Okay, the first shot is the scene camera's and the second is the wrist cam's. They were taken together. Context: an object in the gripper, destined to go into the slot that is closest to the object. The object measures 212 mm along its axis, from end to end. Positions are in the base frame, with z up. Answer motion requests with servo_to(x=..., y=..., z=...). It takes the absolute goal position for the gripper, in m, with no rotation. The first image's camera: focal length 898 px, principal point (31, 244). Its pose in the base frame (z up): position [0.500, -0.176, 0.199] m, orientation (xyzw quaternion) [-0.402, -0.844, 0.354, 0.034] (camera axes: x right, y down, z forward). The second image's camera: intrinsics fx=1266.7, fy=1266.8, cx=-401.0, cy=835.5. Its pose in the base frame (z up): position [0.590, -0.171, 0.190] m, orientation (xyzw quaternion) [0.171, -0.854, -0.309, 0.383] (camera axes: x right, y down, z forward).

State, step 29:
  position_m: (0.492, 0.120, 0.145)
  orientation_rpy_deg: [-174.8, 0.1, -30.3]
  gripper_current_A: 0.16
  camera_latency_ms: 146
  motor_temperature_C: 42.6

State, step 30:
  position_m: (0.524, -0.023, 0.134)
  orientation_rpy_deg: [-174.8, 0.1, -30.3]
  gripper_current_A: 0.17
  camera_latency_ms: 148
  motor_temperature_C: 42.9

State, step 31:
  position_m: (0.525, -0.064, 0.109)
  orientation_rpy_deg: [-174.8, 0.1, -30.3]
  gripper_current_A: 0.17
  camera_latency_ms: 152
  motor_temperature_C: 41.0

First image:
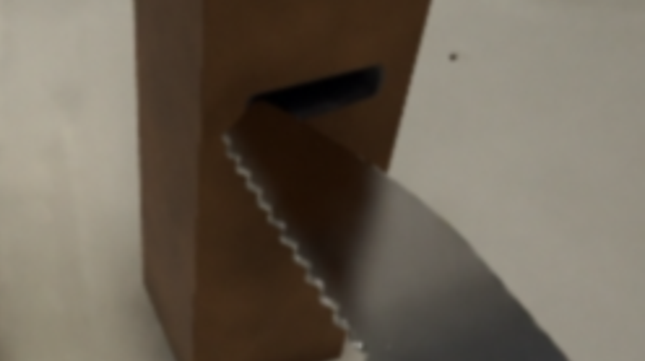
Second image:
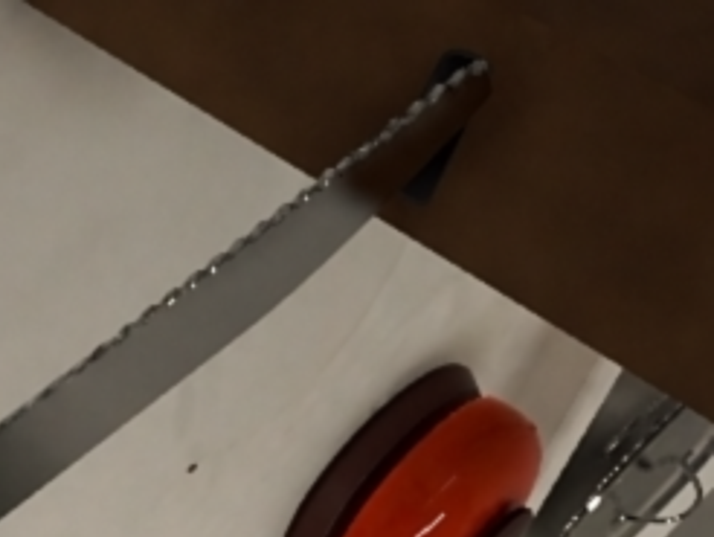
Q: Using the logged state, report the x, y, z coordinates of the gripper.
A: (0.525, -0.064, 0.109)

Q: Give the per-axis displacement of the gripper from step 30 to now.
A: (0.001, -0.041, -0.025)

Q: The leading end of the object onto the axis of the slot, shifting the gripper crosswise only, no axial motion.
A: servo_to(x=0.517, y=-0.059, z=0.102)
